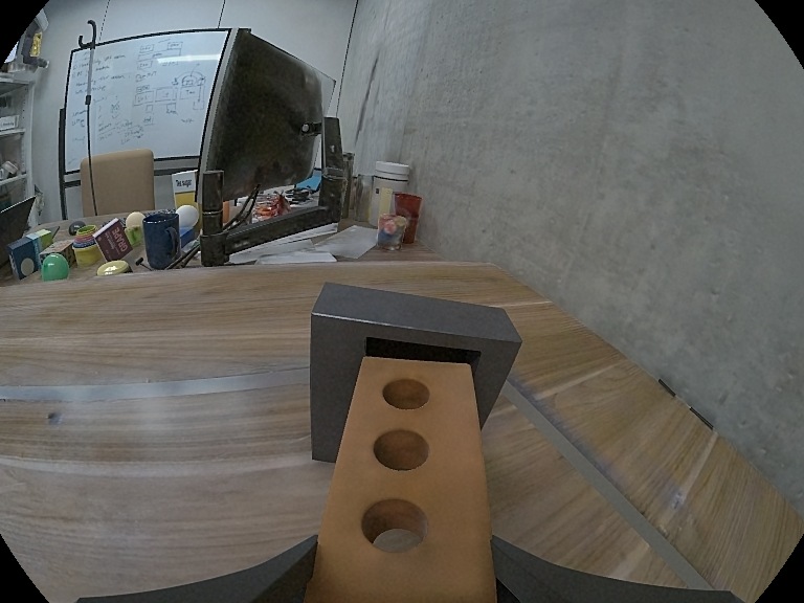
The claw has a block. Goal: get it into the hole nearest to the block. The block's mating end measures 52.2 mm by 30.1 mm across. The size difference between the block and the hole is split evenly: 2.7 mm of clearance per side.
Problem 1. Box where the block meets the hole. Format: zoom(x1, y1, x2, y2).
zoom(210, 183, 630, 603)
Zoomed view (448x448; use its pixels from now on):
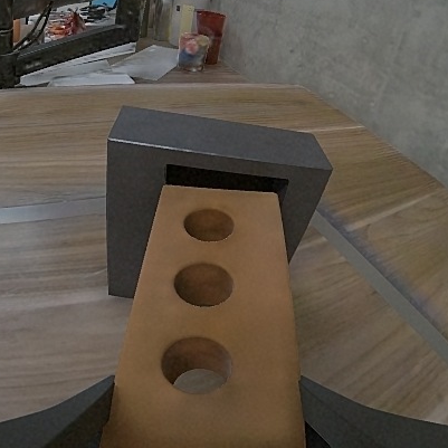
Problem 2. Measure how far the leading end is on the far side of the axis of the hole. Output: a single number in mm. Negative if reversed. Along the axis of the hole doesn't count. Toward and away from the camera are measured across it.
3.4
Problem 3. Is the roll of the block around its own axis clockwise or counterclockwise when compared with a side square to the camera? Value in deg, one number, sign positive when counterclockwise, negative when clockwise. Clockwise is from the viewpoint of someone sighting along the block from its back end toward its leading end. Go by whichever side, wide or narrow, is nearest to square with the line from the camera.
-1.4
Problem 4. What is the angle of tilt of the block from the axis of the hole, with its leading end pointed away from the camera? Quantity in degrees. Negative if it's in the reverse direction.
-1.2
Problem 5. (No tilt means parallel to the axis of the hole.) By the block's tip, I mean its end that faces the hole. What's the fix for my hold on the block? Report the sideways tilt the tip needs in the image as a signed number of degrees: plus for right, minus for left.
-5.5°
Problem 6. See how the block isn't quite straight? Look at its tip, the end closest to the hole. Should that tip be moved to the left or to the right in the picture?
Left
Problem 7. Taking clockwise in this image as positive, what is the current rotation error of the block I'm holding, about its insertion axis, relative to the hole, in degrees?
-7.6°
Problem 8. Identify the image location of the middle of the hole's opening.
[223, 203]
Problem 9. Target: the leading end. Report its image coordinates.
[220, 213]
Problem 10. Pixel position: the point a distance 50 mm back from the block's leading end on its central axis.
[214, 307]
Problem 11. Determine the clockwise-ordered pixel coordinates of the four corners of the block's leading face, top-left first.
[163, 183], [281, 191], [270, 238], [165, 230]
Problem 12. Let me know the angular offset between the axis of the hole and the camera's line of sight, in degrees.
40.5°
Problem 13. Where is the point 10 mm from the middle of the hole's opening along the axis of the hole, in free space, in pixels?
[225, 218]
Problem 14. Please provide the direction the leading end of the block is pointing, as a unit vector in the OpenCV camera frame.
[0.08, -0.48, 0.87]
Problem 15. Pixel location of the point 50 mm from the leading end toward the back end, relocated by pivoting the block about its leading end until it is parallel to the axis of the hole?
[227, 305]
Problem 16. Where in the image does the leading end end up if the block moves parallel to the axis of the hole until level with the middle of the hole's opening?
[220, 209]
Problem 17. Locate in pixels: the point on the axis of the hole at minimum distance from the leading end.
[224, 207]
